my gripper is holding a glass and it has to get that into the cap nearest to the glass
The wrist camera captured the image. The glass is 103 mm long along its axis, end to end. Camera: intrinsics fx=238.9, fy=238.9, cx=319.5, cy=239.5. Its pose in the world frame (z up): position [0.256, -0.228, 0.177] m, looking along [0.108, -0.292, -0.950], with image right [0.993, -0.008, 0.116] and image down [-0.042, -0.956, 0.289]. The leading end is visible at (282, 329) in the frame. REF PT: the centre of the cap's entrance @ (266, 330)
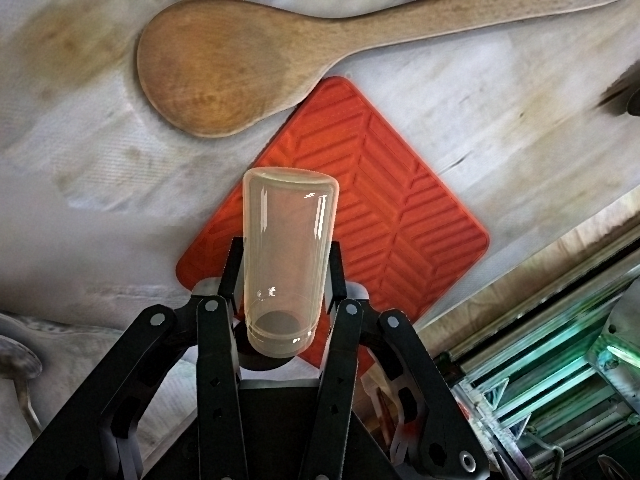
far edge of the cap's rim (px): (265, 312)
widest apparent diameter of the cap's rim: 68 px
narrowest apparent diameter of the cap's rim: 41 px
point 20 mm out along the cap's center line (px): (264, 306)
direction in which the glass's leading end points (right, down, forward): [-0.12, 0.90, 0.41]
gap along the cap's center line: 0.74 cm
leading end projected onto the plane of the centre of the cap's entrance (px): (282, 338)
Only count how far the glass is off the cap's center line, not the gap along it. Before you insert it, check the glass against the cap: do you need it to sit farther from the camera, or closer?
Farther
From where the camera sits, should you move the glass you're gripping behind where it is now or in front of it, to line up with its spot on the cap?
Behind
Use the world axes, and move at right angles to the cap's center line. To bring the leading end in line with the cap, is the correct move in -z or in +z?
-z
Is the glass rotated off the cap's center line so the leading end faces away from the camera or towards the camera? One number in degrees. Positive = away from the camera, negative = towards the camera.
9
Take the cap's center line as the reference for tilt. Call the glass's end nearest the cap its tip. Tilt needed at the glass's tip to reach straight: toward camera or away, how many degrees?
Toward, 9°
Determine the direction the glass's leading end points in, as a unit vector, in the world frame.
[-0.11, -0.98, -0.14]
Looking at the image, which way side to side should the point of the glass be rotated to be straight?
Right
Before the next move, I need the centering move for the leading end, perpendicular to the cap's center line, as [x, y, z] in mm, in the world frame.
[-11.9, -0.1, -10.3]
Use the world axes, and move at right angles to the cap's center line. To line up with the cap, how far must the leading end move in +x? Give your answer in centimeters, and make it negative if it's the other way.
-1.19
